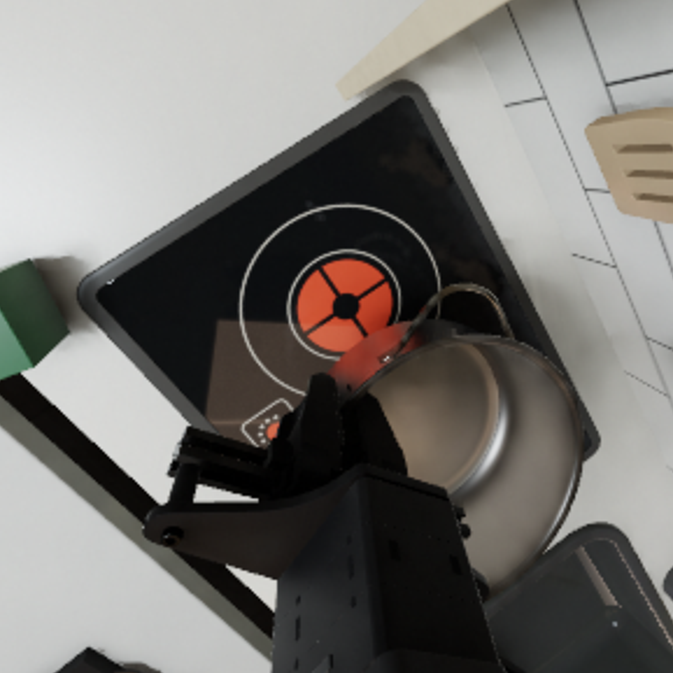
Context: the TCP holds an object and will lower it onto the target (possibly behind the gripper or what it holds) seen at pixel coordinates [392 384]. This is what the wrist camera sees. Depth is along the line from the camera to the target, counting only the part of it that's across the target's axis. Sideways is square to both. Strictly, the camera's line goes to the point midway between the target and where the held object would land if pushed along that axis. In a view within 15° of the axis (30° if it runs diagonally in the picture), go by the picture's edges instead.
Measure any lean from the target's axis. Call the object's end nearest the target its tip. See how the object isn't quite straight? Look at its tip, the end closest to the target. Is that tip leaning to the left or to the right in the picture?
Left
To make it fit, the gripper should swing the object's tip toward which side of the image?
Right
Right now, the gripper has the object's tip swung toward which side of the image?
Left
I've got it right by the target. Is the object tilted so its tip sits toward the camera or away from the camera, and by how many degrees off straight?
Tip away from the camera, 2°
